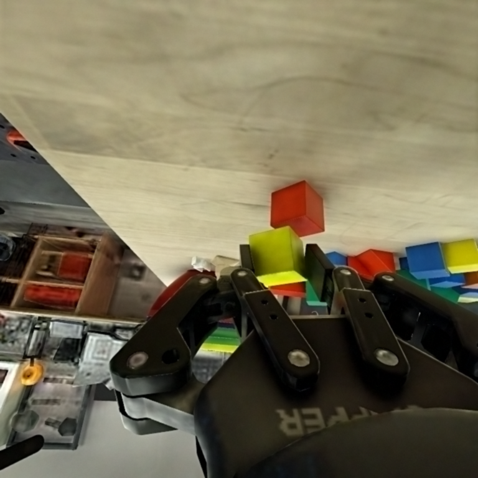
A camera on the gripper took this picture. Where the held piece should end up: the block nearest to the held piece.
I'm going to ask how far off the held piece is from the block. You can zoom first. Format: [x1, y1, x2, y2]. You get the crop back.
[190, 170, 360, 340]
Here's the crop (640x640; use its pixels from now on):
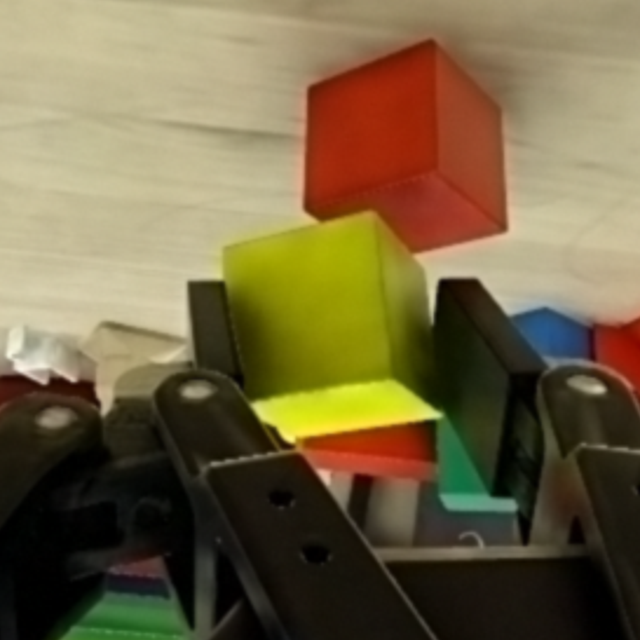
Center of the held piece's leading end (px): [326, 256]
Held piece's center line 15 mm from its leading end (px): [333, 333]
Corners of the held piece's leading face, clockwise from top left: [219, 245], [373, 207], [425, 267], [287, 297]
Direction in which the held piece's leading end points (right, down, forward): [-0.02, -0.92, 0.40]
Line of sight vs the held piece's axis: 67 deg
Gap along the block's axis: 12.1 mm
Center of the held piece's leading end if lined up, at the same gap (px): [406, 280]
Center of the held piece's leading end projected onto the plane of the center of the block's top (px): [327, 198]
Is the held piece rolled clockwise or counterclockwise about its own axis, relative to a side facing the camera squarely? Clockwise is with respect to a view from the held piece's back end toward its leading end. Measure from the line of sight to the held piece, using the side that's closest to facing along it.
Counterclockwise
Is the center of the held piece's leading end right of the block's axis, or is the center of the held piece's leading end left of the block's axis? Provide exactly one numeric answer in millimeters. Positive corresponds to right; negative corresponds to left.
-14.9
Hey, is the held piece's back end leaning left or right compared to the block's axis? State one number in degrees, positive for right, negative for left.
6
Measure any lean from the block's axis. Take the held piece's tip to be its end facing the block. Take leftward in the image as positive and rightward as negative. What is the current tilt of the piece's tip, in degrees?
6°
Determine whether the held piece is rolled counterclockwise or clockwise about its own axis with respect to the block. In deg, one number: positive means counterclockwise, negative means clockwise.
-12
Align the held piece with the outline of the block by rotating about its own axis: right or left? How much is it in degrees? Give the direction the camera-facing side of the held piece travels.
Left, 12 deg
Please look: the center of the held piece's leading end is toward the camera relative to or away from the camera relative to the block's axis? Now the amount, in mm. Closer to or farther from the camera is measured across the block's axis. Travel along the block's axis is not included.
Toward, 10.8 mm
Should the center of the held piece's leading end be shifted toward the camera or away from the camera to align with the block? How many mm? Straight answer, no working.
Away, 10.8 mm
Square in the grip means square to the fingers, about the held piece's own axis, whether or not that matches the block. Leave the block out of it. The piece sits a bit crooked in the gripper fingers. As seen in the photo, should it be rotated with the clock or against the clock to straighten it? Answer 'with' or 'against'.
with
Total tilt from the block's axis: 6 deg
